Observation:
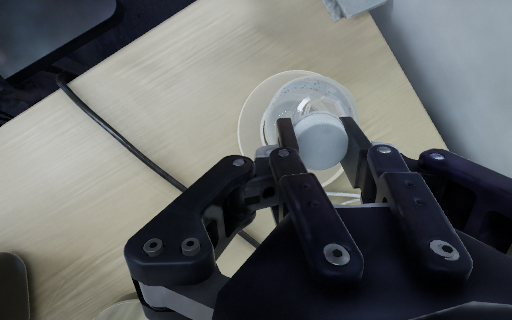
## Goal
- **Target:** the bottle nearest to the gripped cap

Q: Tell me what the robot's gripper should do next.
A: Swing the gripped cap's tail end 28 degrees up in the image, pivoting on its leading end. Shift the gripped cap 7 mm right and 11 mm up in the image. Then guide it straight on.
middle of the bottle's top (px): (325, 117)
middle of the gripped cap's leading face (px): (316, 136)
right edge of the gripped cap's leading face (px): (344, 135)
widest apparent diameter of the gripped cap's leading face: 57 px
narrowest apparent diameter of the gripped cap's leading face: 48 px
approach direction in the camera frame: [0.02, -0.06, 1.00]
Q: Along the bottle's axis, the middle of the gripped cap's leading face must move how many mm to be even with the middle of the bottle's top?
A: Unclear from nearly end-on: about 2 to 20 mm. A side view would help.
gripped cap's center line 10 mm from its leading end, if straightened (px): (319, 136)
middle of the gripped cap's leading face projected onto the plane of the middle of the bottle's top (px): (312, 136)
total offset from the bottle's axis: 13 mm
